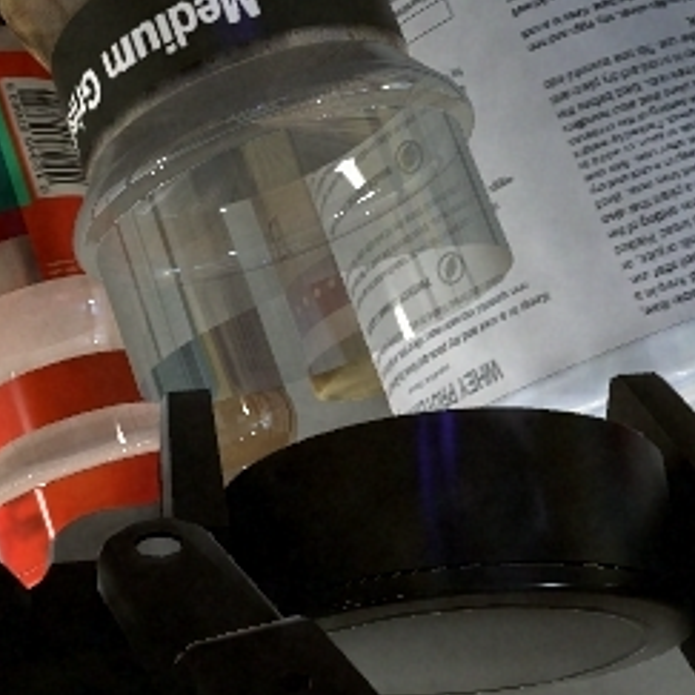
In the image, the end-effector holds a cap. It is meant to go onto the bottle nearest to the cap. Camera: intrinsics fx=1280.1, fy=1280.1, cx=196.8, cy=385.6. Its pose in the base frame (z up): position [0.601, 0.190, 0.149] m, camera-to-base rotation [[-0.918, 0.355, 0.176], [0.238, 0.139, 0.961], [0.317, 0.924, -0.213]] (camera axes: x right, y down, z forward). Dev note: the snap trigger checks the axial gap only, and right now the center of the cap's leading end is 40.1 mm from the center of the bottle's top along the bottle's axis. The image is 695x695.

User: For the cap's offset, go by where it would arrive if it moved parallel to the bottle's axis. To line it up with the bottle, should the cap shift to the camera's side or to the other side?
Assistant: the camera's side
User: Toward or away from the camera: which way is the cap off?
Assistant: Away from the camera
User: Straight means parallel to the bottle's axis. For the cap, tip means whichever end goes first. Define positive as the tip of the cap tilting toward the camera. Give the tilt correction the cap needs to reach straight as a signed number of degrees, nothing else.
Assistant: 16
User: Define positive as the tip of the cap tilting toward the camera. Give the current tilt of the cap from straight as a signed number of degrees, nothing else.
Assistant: -16
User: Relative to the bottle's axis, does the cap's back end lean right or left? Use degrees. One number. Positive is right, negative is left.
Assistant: -13
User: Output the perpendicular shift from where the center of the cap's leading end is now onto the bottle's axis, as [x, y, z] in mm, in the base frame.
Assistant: [5.2, -2.5, 0.0]
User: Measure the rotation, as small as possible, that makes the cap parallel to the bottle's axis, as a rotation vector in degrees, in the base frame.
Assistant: [-16, -12, 0]
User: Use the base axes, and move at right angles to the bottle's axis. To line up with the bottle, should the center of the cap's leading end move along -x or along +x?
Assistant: +x
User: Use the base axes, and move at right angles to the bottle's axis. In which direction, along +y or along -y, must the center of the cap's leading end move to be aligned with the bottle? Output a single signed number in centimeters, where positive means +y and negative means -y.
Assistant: -0.25
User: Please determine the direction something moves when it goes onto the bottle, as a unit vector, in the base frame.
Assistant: [0.00, 0.00, -1.00]
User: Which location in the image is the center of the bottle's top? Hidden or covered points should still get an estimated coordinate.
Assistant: (278, 205)
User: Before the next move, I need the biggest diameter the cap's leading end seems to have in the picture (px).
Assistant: 446
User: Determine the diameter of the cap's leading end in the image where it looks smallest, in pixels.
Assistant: 151
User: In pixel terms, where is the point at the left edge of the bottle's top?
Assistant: (86, 280)
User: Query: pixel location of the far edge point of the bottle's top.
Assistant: (301, 258)
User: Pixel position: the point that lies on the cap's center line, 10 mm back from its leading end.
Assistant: (445, 577)
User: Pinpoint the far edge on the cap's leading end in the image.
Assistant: (442, 559)
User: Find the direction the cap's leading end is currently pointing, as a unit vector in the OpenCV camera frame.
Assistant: [-0.04, -0.90, 0.43]
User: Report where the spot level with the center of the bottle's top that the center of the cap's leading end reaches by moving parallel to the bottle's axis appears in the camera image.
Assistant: (320, 195)
